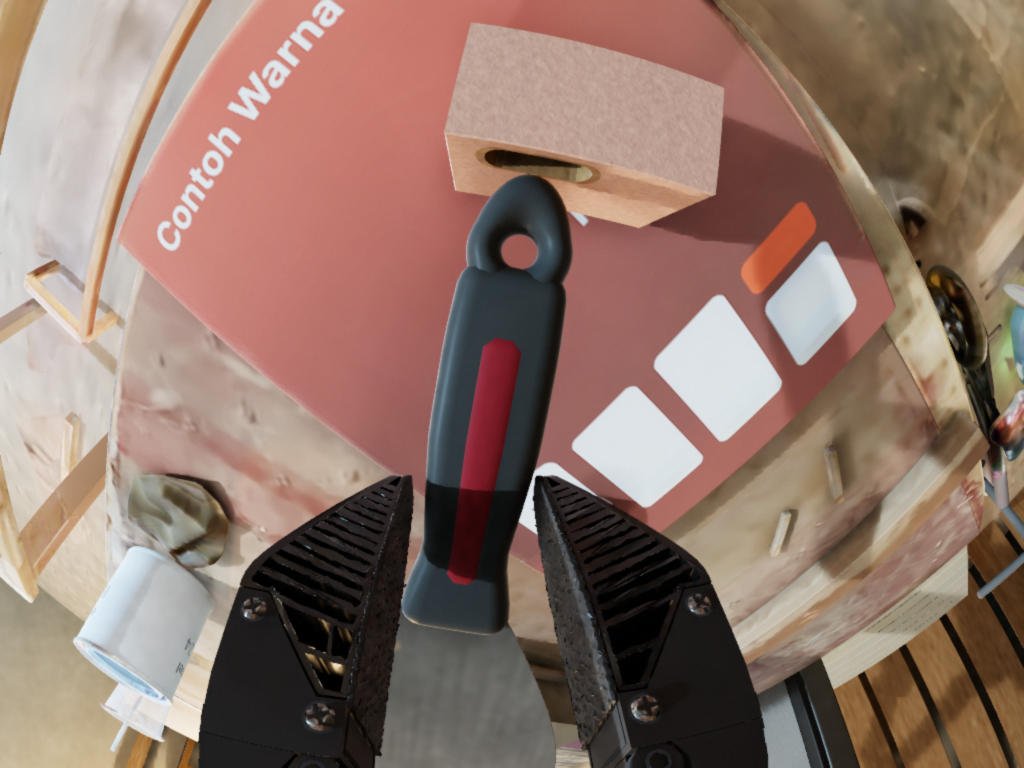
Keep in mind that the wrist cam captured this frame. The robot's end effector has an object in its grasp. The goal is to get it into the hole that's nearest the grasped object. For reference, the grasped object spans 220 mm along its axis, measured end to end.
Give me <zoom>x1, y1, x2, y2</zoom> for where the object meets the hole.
<zoom>310, 110, 780, 580</zoom>
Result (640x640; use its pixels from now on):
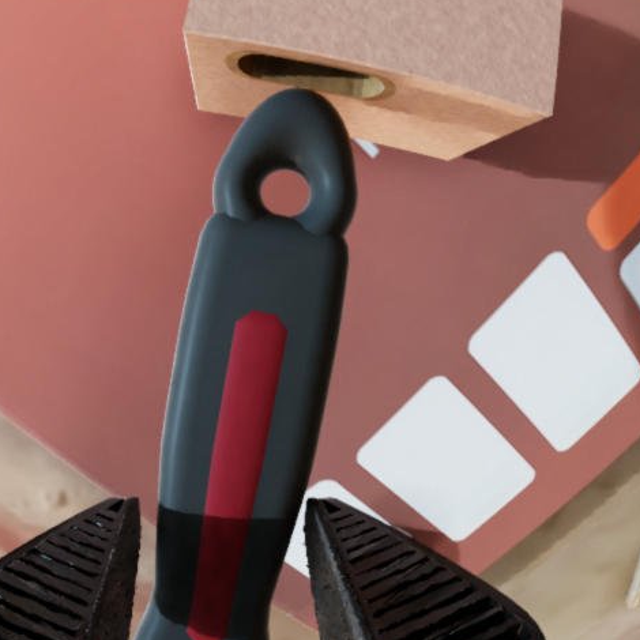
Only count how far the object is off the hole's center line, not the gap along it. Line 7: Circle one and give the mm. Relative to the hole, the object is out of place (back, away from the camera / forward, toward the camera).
Back, away from the camera, 2 mm
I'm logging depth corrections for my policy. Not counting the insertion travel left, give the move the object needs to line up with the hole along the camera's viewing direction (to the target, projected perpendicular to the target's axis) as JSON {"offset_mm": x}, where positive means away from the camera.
{"offset_mm": -2}
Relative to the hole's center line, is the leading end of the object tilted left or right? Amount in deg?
0°
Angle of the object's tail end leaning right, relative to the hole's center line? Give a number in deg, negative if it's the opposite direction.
0
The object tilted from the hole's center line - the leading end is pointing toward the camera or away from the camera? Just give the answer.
Away
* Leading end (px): [304, 89]
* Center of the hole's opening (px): [310, 76]
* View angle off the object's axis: 71°
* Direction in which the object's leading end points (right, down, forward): [0.18, -0.98, -0.11]
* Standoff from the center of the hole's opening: 2 mm
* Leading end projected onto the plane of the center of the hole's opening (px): [307, 78]
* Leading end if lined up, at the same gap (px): [308, 87]
